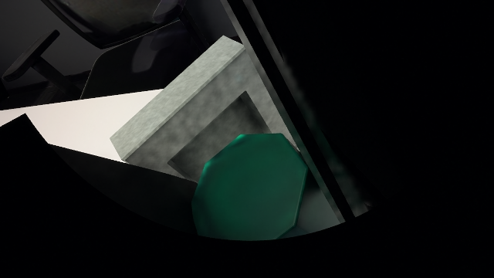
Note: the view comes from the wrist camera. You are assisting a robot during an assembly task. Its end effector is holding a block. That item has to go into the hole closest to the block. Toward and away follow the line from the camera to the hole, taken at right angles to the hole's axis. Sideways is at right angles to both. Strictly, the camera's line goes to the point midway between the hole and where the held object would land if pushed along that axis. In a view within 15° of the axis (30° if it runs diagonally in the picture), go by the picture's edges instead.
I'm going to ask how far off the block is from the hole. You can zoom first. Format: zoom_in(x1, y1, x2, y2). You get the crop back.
zoom_in(130, 28, 380, 278)
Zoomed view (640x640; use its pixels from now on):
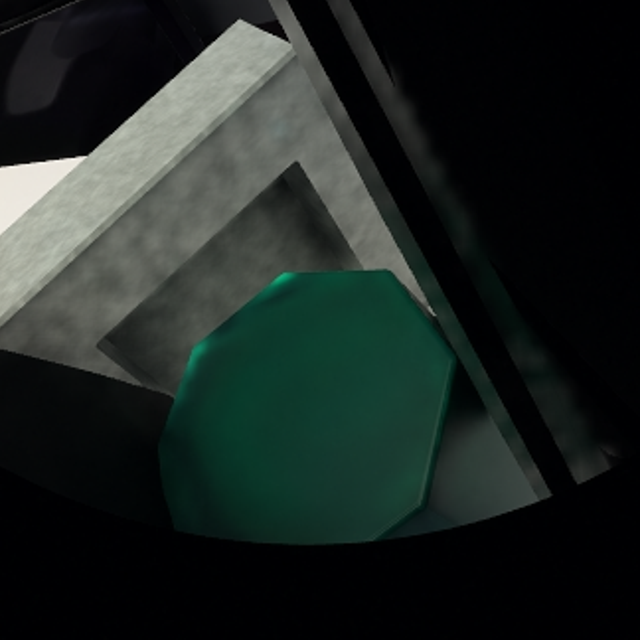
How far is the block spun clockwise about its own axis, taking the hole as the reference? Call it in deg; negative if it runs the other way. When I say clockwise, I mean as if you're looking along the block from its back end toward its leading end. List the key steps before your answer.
Across its leading end, its midline runs from [270, 406] to [365, 328]
Matched to the hole, that would run from [265, 402] to [369, 333]
So it's rolled about 9° counterclockwise
So: -9
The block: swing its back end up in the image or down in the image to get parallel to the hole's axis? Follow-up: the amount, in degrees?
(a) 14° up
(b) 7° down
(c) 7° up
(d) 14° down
a
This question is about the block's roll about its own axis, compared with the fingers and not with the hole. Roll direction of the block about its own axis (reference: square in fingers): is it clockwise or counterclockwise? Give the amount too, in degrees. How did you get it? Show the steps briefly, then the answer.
Across its leading end, its midline runs from [270, 406] to [365, 328]
Square in the fingers, that would run from [265, 402] to [369, 332]
So it's rolled about 8° counterclockwise
So: counterclockwise, 8°
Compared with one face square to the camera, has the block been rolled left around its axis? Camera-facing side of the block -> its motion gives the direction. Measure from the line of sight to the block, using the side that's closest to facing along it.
yes
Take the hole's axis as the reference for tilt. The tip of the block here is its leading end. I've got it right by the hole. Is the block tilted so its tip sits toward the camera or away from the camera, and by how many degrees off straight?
Tip away from the camera, 3°
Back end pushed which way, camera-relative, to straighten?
Away from the camera.
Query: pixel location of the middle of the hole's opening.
[261, 323]
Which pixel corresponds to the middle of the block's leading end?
[317, 368]
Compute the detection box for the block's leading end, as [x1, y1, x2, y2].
[183, 262, 424, 447]
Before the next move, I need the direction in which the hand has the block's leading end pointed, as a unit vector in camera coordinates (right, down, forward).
[-0.37, -0.62, 0.69]
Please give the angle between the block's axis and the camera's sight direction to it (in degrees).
52°
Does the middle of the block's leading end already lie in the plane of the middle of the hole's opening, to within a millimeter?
no
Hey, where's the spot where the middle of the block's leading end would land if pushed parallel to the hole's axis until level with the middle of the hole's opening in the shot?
[264, 318]
